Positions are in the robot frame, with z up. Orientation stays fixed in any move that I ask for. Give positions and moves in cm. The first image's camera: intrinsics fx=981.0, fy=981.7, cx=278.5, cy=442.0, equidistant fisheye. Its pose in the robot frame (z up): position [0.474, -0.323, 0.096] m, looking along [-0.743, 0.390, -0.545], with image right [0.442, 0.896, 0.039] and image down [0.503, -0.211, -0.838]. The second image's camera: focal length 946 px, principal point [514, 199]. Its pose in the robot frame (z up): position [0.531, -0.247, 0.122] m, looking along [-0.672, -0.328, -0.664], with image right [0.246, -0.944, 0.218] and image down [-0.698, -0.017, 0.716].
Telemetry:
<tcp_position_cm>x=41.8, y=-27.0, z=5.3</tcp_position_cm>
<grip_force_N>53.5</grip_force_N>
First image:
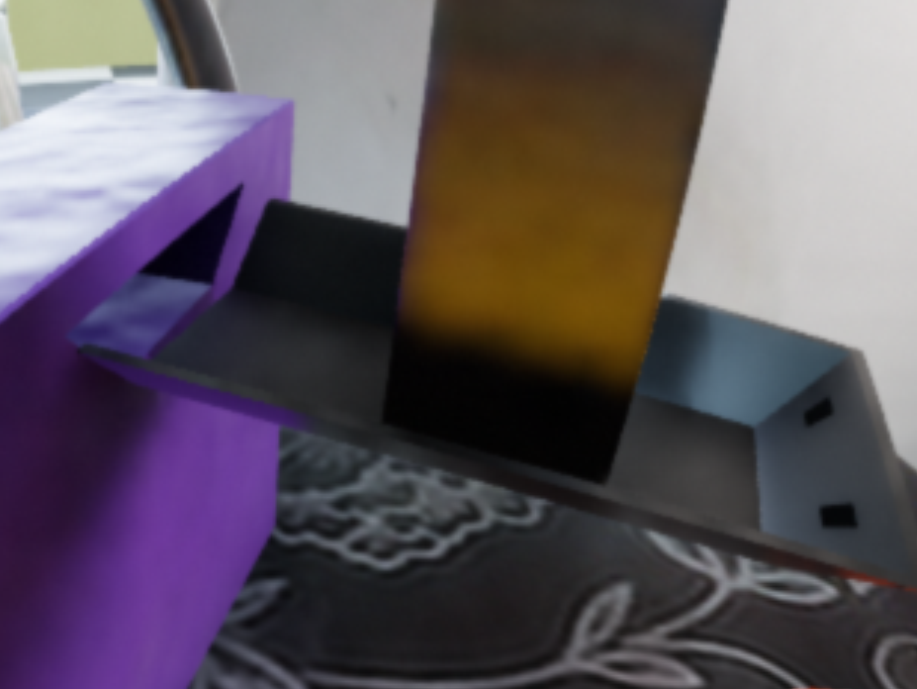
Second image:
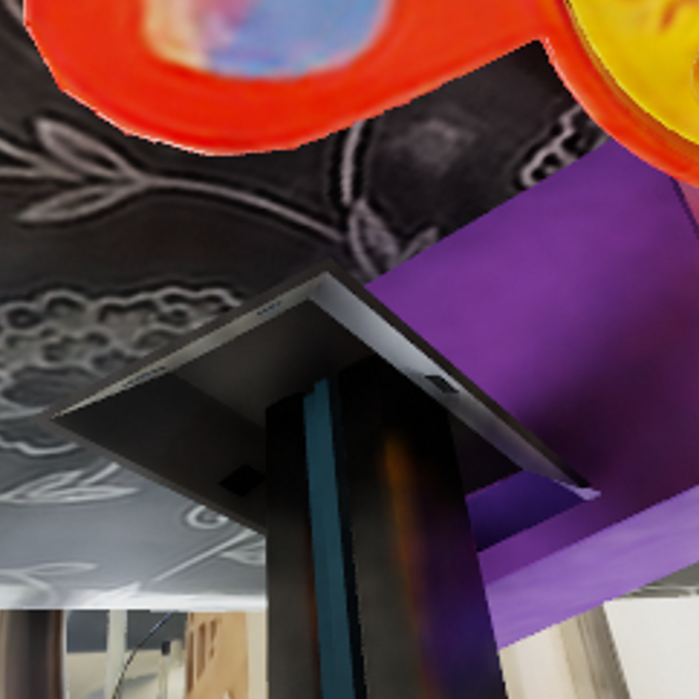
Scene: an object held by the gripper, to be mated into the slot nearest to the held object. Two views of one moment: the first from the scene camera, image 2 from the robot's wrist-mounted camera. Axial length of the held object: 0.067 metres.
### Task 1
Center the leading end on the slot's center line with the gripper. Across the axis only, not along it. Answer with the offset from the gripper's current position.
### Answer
x=0.1, y=0.0, z=0.1
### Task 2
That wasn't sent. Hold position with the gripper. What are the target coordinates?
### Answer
x=41.8, y=-27.0, z=5.3
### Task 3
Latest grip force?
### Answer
53.5 N
